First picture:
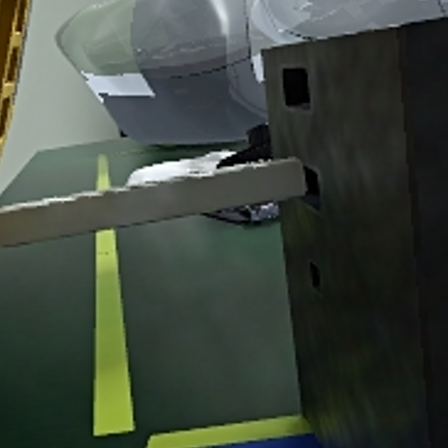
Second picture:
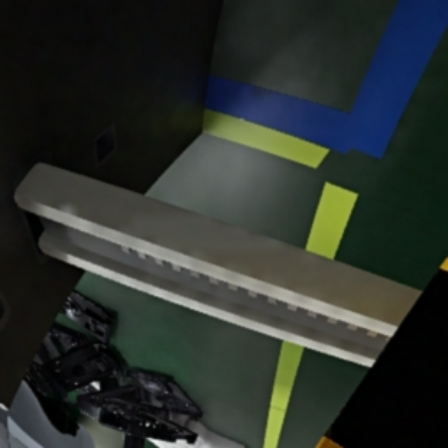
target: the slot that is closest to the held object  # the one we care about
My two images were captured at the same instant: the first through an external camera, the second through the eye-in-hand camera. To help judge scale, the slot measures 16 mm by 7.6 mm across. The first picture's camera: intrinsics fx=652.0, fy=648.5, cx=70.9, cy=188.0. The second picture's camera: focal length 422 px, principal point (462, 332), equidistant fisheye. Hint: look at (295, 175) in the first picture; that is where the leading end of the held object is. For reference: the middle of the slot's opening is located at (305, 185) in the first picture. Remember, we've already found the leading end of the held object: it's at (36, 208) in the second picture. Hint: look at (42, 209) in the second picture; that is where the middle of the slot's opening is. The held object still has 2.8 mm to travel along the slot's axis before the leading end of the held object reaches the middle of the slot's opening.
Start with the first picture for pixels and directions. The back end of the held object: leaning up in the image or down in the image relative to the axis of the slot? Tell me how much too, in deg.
down, 1°

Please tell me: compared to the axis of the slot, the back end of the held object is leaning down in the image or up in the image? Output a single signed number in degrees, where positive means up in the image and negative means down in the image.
-1

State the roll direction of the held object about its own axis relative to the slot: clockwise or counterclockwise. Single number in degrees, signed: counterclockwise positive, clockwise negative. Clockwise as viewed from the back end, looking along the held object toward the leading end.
8

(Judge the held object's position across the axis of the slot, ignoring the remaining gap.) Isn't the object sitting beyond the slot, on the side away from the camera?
No

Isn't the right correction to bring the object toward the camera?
No

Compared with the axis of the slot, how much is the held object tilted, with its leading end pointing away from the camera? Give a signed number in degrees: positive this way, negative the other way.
-1

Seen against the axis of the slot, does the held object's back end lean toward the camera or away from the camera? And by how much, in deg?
away, 1°

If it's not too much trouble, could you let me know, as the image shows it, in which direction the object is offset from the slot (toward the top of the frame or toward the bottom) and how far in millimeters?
Toward the top of the frame, 2.2 mm

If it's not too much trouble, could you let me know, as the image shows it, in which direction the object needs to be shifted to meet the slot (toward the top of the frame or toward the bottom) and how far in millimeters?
Toward the bottom of the frame, 2.2 mm
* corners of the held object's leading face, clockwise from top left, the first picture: (282, 157), (303, 156), (310, 195), (288, 191)
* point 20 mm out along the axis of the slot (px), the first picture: (201, 200)
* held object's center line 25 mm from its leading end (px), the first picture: (161, 198)
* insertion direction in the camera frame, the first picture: [0.99, -0.15, -0.07]
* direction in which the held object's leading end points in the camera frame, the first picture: [0.98, -0.18, -0.08]
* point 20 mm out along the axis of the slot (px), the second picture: (129, 243)
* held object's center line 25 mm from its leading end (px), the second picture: (160, 253)
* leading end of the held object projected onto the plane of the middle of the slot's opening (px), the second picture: (26, 204)
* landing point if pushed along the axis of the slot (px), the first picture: (310, 172)

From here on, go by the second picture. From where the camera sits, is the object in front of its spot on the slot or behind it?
in front

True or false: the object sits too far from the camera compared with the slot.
False
